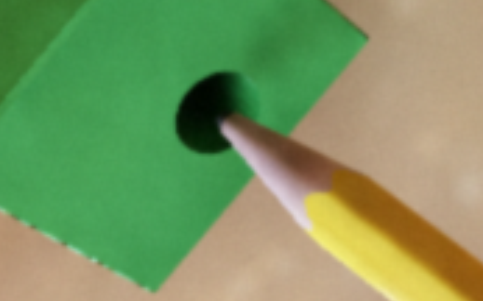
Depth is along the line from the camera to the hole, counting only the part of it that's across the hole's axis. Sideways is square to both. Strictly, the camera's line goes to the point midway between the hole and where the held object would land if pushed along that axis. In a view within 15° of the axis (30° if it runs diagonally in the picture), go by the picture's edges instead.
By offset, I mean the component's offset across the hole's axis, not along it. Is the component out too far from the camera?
No
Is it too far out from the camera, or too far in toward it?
Too far in toward the camera, 2 mm.
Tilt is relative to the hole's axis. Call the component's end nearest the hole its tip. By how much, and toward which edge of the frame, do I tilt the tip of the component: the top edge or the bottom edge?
4.0° toward the top edge
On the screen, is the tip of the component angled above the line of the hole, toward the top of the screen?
No
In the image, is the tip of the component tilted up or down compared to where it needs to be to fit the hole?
down
